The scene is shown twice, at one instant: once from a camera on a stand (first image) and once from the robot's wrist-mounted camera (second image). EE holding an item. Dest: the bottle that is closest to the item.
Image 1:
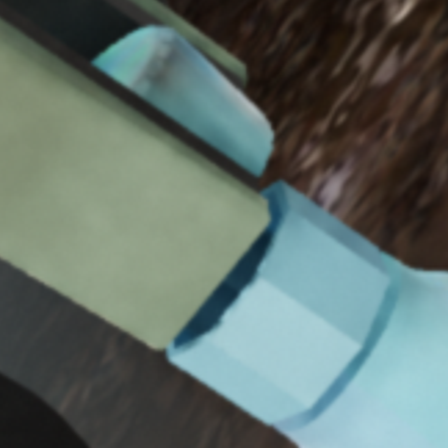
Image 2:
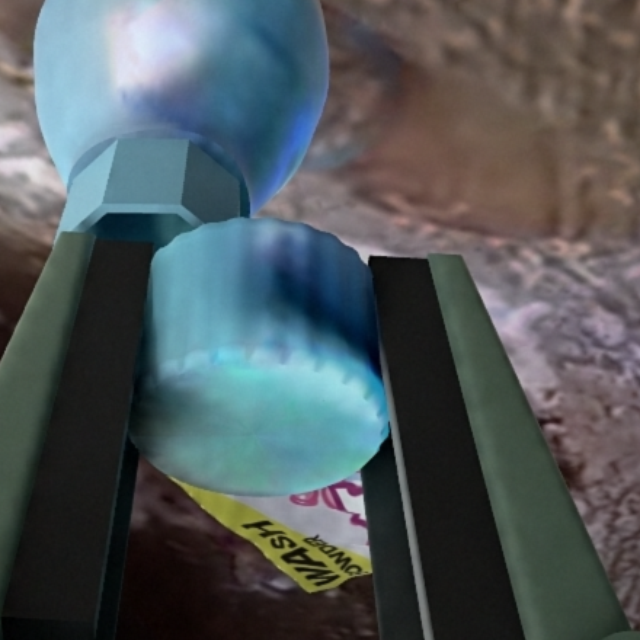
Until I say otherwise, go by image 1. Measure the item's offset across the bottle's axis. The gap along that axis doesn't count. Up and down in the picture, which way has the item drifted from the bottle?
Up
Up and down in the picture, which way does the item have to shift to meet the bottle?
Down
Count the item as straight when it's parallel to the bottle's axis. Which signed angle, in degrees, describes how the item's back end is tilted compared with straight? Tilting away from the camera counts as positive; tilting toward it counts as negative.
-3.0°
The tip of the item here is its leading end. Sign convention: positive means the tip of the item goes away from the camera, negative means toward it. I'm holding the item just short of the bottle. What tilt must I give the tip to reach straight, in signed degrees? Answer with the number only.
-3.0
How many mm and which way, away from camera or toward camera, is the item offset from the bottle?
15 mm away from the camera.
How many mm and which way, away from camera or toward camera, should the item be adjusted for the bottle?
15 mm toward the camera.
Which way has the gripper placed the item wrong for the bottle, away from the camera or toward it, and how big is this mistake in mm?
Away from the camera, 15 mm.
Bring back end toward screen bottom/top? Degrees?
Toward screen bottom, 9.1°
